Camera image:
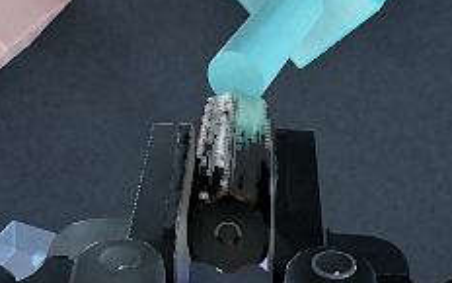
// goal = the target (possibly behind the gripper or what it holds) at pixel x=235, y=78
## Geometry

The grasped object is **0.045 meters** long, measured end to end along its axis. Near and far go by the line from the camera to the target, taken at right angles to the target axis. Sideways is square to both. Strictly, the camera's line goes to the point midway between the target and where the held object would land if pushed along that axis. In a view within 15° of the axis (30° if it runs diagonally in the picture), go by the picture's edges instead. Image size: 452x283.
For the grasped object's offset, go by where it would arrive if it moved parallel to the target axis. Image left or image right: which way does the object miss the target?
Image right
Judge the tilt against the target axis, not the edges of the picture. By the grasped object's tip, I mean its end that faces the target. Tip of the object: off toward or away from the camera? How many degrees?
Away, 18°
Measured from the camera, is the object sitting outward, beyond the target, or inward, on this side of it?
Outward
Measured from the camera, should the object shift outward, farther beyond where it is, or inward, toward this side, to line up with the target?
Inward
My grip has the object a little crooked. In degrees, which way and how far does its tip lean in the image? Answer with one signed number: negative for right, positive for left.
11°
